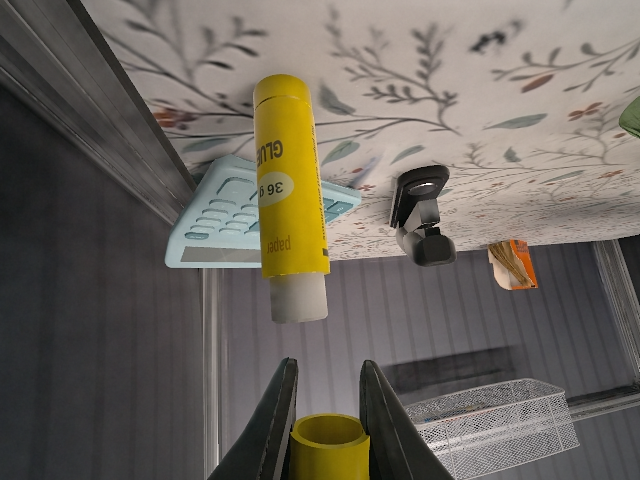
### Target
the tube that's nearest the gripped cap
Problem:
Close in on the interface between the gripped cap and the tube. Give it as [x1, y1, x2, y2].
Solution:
[190, 260, 410, 480]
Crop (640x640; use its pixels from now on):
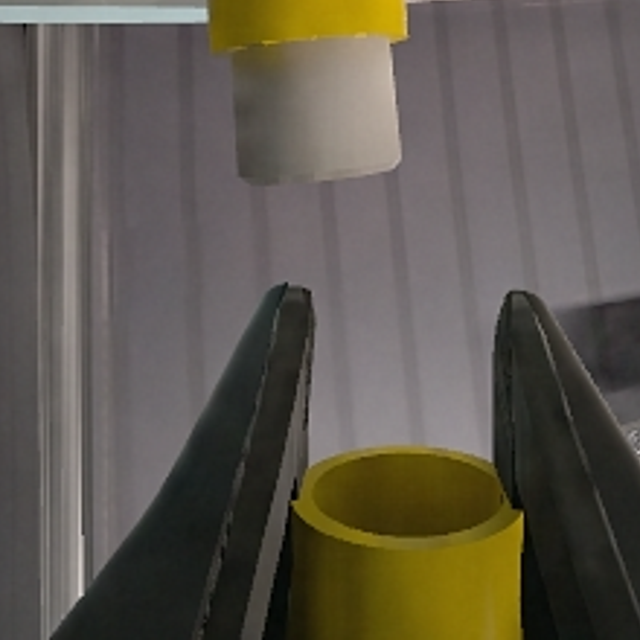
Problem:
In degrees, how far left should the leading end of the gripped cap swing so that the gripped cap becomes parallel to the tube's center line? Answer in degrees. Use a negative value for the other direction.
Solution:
6
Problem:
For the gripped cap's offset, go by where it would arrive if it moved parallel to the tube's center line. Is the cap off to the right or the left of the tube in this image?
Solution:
The right
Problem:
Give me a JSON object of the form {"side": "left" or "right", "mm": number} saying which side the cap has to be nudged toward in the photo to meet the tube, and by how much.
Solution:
{"side": "left", "mm": 6.7}
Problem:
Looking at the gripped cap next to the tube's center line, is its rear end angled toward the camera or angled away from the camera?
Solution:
Toward
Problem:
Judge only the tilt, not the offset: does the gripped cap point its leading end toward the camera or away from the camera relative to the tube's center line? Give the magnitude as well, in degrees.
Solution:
2 deg away
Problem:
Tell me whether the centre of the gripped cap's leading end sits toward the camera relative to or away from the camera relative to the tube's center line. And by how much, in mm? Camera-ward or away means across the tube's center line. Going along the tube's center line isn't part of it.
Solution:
Unclear from this view: somewhere between 13.0 mm toward and 5.0 mm away. I'd look again from closer, or from another side.
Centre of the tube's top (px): (321, 175)
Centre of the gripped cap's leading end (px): (407, 490)
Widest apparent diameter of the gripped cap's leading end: 236 px
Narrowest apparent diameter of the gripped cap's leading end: 104 px
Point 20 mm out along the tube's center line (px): (335, 355)
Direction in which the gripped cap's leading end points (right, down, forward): [0.00, -0.97, 0.25]
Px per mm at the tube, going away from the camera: 0.7
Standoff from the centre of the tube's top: 34.2 mm
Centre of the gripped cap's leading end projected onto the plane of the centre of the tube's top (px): (376, 169)
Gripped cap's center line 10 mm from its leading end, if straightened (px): (417, 594)
